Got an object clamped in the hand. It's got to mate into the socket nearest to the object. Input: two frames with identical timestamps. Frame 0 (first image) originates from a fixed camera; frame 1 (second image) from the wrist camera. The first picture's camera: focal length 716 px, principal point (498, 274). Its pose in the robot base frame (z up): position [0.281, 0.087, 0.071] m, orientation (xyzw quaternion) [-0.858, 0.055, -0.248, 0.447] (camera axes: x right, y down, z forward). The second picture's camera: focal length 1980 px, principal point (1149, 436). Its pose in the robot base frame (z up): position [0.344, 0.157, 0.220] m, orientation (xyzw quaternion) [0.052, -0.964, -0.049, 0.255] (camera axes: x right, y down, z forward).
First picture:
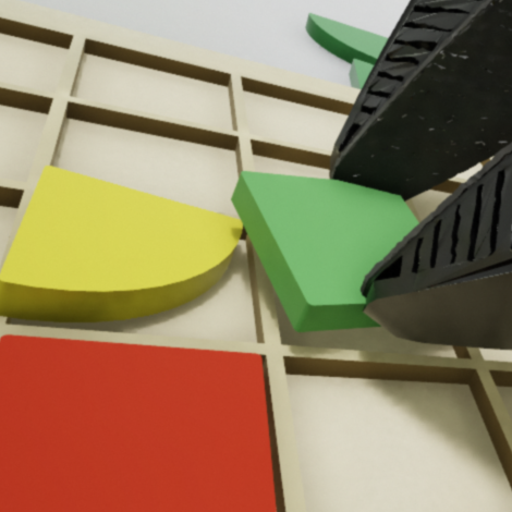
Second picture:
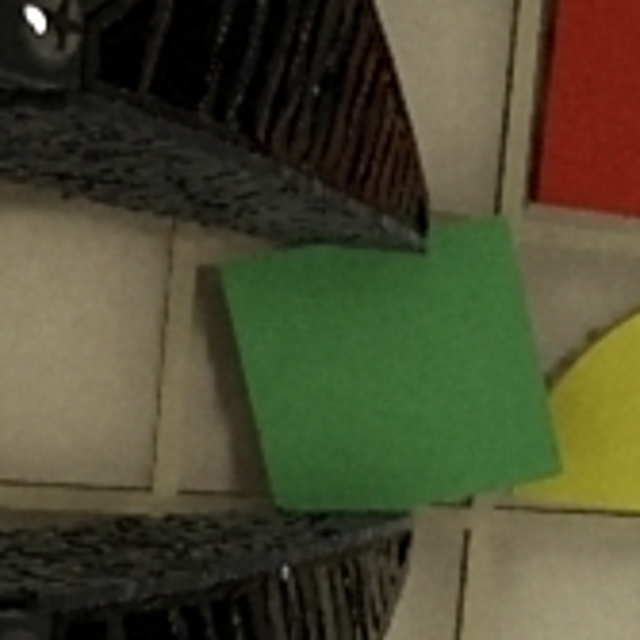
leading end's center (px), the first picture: (345, 260)
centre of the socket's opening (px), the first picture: (363, 290)
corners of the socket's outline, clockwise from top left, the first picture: (262, 225), (425, 250), (472, 359), (279, 345)
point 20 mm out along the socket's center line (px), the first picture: (404, 178)
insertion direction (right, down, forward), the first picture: [-0.38, 0.79, 0.48]
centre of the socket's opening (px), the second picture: (342, 362)
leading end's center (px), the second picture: (394, 372)
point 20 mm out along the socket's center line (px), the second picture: (371, 381)
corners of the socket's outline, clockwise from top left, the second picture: (199, 203), (500, 238), (473, 509), (174, 494)
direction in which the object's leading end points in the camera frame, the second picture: [-0.42, -0.02, 0.91]
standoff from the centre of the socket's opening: 4.8 mm
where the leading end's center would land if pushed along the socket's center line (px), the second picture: (386, 368)
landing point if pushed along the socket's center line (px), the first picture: (336, 286)
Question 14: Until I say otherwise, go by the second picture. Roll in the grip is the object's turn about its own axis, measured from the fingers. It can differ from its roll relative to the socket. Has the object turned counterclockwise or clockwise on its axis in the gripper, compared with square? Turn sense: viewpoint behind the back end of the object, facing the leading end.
counterclockwise
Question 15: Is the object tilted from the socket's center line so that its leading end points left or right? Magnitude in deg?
right, 4°
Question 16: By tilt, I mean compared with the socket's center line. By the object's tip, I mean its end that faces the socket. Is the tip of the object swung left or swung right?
It's swung right.
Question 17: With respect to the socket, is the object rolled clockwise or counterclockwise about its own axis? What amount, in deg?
counterclockwise, 17°
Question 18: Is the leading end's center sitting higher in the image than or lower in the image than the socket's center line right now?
lower
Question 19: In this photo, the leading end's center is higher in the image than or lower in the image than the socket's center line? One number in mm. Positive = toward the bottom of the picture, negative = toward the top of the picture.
+0.8
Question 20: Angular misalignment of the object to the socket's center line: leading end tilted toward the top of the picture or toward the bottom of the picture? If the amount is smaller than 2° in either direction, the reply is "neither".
down
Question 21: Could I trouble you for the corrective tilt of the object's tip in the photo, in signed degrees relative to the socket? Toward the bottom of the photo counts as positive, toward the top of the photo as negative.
-6°
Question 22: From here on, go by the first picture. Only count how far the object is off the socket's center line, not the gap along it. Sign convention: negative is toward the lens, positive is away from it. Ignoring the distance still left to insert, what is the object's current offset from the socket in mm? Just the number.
-1.3
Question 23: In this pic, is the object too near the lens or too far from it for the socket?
Too near
